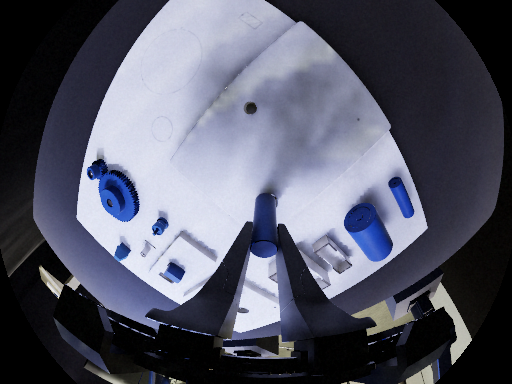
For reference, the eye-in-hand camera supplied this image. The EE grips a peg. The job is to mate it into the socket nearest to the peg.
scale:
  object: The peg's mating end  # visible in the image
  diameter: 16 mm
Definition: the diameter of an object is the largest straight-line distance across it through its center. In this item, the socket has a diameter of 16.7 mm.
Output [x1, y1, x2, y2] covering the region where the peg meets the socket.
[230, 170, 330, 270]
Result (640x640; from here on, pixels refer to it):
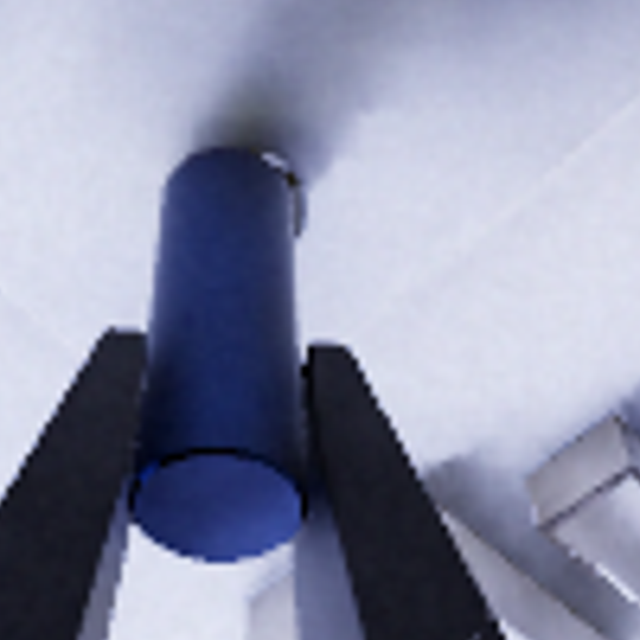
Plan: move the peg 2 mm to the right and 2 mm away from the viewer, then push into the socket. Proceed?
No. Tilt the peg's rear end 6 degrees toward the viewer, pivoting on its leading end. Then make that move, and push it straight in.
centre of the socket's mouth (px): (239,210)
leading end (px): (226,200)
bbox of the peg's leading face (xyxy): [161, 145, 291, 252]
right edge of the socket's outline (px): (307,212)
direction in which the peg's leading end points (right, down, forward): [0.06, -0.52, 0.85]
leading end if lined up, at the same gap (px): (239,216)
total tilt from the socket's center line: 6 degrees
